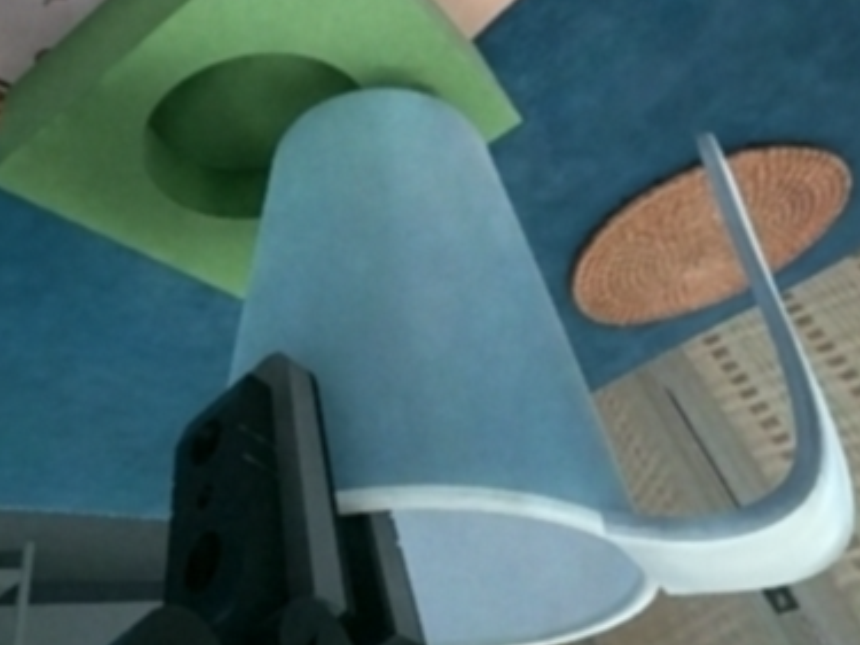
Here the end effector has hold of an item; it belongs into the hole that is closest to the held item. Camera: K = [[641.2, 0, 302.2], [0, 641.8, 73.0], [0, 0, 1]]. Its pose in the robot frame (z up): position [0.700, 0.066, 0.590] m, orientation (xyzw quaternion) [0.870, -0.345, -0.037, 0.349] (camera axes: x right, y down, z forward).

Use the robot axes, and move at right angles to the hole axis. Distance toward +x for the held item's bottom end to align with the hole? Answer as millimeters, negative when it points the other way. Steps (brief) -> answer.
Move to the right ≈ -31.7 mm, along [0.88, -0.47, 0.00]
Move away from the viewer ≈ -14.3 mm, along [-0.47, -0.88, 0.00]
x: -31.7 × 0.88 + -14.3 × -0.47 = -21.2 mm
Answer: -21.2
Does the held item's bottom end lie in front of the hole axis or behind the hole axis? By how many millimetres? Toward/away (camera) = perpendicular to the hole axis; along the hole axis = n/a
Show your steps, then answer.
Leading end at (378, 165), hole at (261, 145)
Gap along the axis ≈ 7.1 mm
Pushed straight in, it lands at (372, 148)
Its miss has a component of 32.5 px away from the viewer
Scale that way ≈ 2.27 px/mm
Offset = 32.5 / 2.27 = 14.3 mm
Answer: Behind, 14.3 mm
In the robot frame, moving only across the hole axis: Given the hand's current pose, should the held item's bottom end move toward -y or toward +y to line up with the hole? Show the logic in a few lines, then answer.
Move to the right ≈ -31.7 mm, along [0.88, -0.47, 0.00]
Move away from the viewer ≈ -14.3 mm, along [-0.47, -0.88, 0.00]
y: -31.7 × -0.47 + -14.3 × -0.88 = 27.5 mm
Answer: +y
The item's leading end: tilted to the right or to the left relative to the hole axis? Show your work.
Leading end at (378, 165)
50 mm back along its center line: (393, 316)
If it were straight, that would be at (434, 321)
The difference has a component of 39.3 px to the left
At about 4.23 px/mm, that's 39.3 / 4.23 = 9.3 mm
Its back end leans asin(9.3 / 50) = 11° that way, so its leading end points to the right
Answer: Right
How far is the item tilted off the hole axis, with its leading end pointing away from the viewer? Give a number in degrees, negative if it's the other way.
6
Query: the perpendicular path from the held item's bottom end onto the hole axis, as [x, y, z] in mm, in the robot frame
[-21.2, 27.6, 0.0]
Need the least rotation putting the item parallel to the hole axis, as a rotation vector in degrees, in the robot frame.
[11, 7, 0]
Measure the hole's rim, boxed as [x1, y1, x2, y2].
[140, 52, 374, 219]
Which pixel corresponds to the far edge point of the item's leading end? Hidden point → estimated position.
(390, 232)
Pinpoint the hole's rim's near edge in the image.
(230, 58)
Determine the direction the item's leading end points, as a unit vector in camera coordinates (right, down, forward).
[0.03, -0.59, 0.81]
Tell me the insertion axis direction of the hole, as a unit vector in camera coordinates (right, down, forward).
[-0.18, -0.63, 0.75]
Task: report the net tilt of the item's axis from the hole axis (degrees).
12°
